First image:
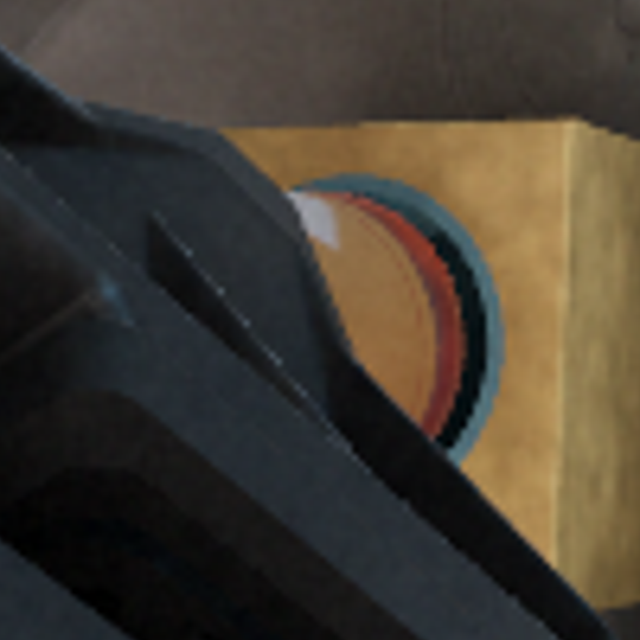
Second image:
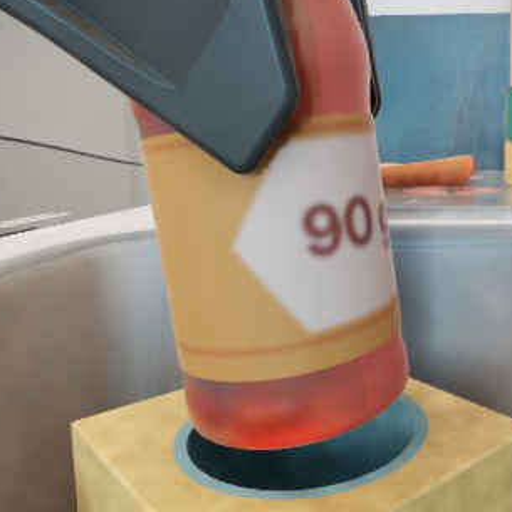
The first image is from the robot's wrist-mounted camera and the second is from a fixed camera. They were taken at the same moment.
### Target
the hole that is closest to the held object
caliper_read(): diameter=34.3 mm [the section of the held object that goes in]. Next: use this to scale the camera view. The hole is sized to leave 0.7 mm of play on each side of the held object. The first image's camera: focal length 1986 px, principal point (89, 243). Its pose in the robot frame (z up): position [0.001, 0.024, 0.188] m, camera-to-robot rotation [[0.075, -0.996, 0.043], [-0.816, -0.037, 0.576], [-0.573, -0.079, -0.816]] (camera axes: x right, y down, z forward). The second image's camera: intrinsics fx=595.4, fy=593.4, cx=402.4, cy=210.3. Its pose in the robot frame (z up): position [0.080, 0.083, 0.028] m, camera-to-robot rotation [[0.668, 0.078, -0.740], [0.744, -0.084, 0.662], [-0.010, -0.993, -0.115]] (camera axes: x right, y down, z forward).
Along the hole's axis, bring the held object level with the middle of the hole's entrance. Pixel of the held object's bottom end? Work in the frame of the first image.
(345, 343)
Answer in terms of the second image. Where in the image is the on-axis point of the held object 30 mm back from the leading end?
(274, 212)
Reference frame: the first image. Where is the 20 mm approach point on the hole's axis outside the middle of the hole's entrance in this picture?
(256, 337)
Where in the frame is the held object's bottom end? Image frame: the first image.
(326, 342)
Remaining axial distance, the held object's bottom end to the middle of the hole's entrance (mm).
4.5 mm
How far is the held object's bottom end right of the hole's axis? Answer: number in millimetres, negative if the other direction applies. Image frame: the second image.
0.0
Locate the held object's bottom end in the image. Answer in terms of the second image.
(303, 399)
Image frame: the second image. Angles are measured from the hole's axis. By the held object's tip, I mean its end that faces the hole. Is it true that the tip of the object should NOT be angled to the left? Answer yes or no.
no
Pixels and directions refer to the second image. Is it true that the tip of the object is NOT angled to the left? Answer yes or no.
yes
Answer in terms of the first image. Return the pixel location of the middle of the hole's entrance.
(344, 344)
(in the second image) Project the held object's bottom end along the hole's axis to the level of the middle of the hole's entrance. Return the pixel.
(304, 426)
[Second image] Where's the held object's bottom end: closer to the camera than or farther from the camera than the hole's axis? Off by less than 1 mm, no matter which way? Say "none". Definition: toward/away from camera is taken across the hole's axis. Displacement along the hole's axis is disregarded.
none
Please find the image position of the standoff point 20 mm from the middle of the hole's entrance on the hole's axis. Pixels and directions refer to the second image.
(300, 303)
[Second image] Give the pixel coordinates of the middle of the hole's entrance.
(304, 425)
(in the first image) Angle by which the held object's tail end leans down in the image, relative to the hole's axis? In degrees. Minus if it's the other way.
5
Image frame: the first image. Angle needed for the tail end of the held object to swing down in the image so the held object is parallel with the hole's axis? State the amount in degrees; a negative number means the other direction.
-5
